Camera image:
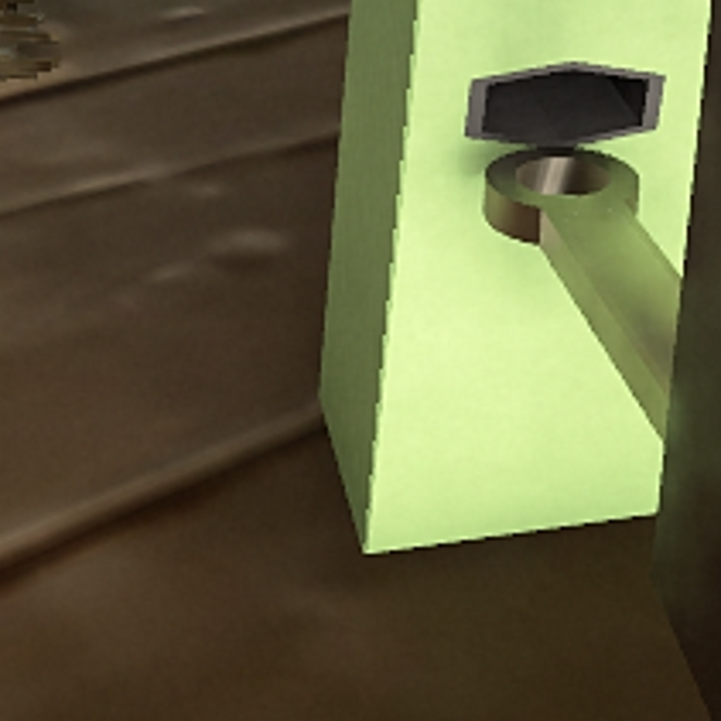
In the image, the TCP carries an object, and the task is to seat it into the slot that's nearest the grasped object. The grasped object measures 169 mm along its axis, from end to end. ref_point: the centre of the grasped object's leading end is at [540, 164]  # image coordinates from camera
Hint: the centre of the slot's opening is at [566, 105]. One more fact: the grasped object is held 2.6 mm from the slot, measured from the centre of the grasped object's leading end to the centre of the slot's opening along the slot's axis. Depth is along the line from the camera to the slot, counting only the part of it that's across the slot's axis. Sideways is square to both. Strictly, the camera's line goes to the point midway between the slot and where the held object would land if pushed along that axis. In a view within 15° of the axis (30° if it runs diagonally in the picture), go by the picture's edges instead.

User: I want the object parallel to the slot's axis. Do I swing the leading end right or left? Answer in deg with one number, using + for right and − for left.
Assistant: 2.5
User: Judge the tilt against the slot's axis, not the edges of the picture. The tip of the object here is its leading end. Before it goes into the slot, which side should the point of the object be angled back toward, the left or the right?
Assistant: It should be angled back toward the right.
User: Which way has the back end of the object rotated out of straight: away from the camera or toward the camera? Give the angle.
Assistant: Toward the camera, 4.9°
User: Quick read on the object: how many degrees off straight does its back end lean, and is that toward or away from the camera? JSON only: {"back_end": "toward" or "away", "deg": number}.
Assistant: {"back_end": "toward", "deg": 4.9}
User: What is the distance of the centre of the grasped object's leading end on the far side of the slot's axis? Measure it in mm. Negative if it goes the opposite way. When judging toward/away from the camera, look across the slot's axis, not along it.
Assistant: 3.2
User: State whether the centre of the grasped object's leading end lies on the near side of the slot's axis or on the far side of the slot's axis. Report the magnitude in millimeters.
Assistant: far side, 3.2 mm
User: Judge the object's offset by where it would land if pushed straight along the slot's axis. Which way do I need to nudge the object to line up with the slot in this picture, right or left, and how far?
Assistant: Right, 6.0 mm
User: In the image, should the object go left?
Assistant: No
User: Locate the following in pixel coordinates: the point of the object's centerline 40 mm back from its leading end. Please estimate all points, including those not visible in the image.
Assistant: [660, 336]
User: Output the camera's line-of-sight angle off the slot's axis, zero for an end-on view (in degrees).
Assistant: 32.7°
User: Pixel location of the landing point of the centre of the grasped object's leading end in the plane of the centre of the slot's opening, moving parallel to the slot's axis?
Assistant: [533, 153]
